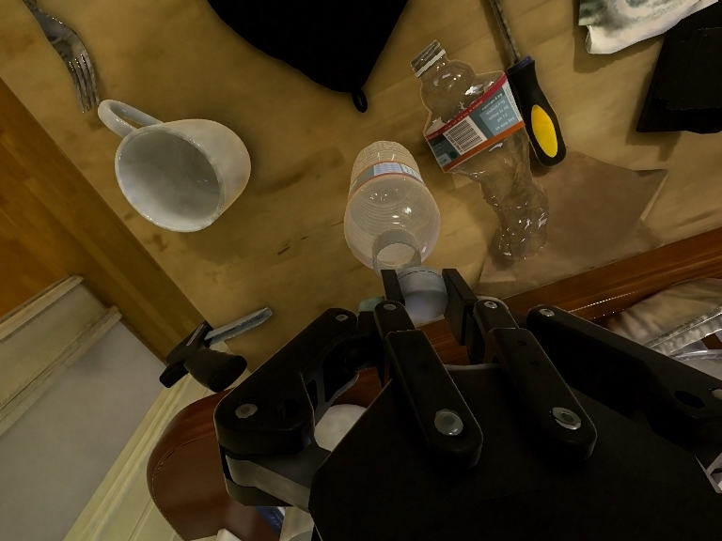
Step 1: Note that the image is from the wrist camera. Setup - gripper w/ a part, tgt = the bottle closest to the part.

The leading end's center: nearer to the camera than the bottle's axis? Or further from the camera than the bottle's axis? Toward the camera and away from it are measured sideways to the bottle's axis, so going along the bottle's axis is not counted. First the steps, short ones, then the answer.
Leading end at (416, 284), bottle at (397, 263)
Gap along the axis ≈ 13.1 mm
Pushed straight on, it lands at (413, 271)
Its miss has a component of 11.3 px further from the camera
Scale that way ≈ 1.62 px/mm
Offset = 11.3 / 1.62 = 7.0 mm
Answer: Further

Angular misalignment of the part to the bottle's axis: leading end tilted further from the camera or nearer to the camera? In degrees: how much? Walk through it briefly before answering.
If it were straight, the part would be seen about 33° from end-on
It's seen about 48° from end-on
Its tail end leans 48 - 33 = 15° further from the camera, so its leading end points nearer to the camera
Answer: 15° nearer

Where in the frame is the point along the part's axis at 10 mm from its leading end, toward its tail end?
(420, 299)

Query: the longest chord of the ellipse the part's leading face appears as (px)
53

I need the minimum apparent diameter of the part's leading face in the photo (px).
35

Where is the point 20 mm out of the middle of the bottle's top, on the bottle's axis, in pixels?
(400, 283)

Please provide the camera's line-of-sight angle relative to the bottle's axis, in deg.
29

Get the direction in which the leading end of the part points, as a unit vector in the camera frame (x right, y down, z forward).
[-0.05, -0.70, 0.71]

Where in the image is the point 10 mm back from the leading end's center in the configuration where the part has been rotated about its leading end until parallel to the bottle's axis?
(419, 295)

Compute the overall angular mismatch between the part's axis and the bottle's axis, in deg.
15
